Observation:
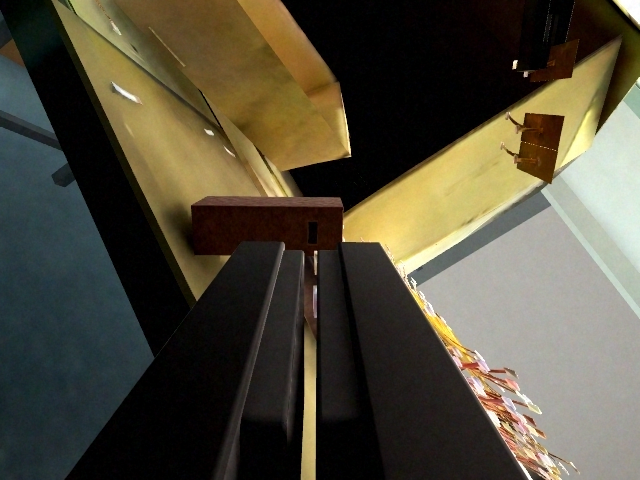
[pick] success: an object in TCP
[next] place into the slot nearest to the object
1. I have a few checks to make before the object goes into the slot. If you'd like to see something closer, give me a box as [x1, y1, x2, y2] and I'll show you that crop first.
[250, 190, 360, 300]
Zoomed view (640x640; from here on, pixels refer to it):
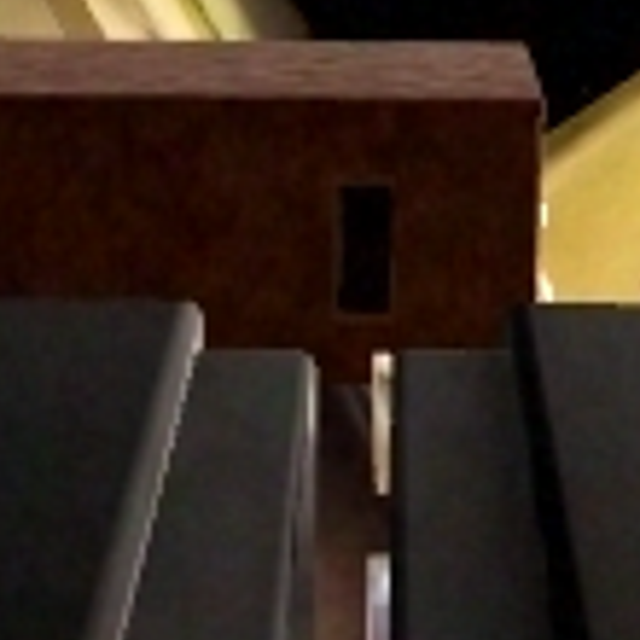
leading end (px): (382, 406)
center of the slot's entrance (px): (363, 249)
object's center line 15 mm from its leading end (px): (385, 485)

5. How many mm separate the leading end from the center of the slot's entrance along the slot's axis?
Unclear from nearly end-on: probably 25 to 44 mm. A look from the side would help.
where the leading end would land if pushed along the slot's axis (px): (386, 269)

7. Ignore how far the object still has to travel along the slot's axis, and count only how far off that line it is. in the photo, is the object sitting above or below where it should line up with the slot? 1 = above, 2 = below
2
